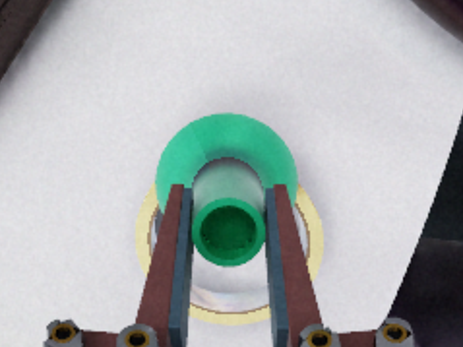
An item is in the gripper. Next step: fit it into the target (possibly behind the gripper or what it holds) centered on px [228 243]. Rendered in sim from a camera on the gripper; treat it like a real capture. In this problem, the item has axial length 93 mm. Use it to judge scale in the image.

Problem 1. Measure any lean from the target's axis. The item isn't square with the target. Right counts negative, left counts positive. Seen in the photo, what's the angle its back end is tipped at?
-4°

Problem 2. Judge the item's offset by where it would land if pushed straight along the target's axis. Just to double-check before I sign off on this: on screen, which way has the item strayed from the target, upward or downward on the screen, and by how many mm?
Upward, 32 mm

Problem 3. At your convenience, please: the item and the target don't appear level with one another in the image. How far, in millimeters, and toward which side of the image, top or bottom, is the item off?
Toward the top, 32 mm
